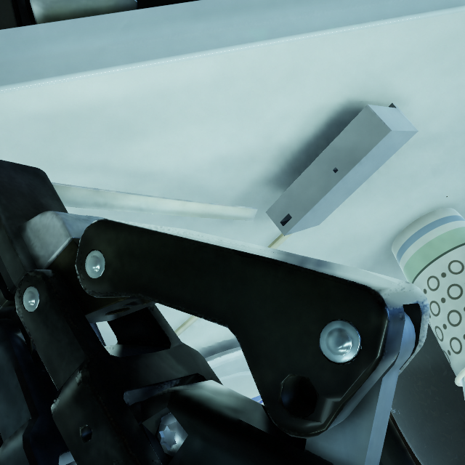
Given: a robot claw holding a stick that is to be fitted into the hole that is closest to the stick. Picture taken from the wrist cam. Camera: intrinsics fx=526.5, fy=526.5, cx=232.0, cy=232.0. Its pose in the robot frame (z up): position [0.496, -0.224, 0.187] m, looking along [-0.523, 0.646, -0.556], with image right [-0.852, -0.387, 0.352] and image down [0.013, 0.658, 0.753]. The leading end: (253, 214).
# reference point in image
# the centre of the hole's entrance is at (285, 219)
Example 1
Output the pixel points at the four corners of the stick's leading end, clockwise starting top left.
(254, 207), (257, 209), (253, 221), (249, 219)
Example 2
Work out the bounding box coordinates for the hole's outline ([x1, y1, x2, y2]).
[279, 213, 292, 226]
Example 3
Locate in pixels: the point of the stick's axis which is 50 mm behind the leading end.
(198, 207)
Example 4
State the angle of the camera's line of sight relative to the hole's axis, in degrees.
30 degrees
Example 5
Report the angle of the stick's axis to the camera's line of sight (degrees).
28 degrees
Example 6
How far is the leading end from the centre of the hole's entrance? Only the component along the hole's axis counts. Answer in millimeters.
33 mm
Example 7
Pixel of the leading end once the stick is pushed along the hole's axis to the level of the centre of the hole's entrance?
(286, 206)
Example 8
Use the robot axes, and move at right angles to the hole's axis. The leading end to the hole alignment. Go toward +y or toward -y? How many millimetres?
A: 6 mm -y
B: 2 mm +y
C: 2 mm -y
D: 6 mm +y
D
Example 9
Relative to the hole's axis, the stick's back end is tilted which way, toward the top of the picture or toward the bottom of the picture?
Up
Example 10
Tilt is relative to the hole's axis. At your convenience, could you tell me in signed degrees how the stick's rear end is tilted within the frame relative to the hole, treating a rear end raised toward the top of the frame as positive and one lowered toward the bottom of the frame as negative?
+9°
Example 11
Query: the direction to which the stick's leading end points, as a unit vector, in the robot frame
[-0.88, 0.38, -0.29]
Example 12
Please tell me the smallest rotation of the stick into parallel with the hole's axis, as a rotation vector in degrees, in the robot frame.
[-5, -3, 10]
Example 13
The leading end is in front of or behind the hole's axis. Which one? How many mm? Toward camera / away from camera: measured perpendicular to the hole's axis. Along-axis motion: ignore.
In front, 2 mm
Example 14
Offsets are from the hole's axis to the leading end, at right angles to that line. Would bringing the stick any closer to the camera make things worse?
Yes
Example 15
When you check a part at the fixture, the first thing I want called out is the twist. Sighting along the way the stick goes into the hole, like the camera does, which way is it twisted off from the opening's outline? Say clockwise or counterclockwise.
counterclockwise
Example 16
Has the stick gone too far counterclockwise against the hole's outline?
Yes
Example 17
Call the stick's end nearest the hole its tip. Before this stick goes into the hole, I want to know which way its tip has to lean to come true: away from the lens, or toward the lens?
Toward the lens
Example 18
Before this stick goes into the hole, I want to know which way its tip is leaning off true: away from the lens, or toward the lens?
Away from the lens
